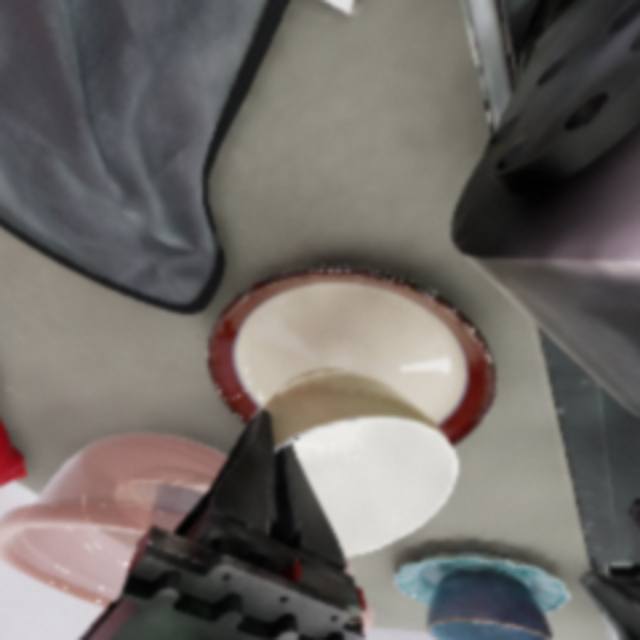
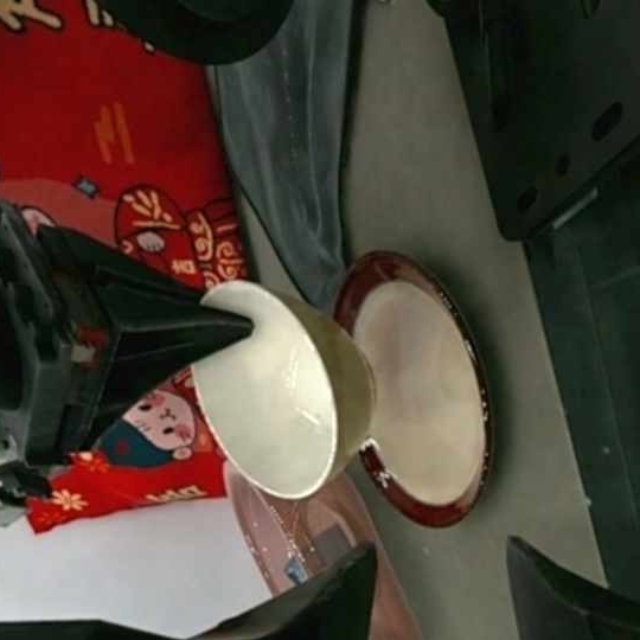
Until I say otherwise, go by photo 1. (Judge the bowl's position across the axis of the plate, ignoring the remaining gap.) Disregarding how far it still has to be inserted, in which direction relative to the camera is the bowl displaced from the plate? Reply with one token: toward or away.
toward
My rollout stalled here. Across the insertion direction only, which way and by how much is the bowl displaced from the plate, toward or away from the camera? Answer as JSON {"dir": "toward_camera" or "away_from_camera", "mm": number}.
{"dir": "toward_camera", "mm": 21.9}
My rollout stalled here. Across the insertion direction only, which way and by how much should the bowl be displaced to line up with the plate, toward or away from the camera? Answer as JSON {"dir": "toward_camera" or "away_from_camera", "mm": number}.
{"dir": "away_from_camera", "mm": 21.9}
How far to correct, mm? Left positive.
-12.1 mm
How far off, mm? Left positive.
12.1 mm
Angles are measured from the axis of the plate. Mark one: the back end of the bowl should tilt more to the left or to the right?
left
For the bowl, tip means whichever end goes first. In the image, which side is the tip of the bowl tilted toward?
Left
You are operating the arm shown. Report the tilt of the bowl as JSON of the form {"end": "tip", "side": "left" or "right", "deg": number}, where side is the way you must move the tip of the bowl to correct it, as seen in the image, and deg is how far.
{"end": "tip", "side": "right", "deg": 20}
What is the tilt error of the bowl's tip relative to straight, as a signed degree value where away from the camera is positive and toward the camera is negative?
+10°
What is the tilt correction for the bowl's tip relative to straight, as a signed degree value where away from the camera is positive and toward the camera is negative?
-10°
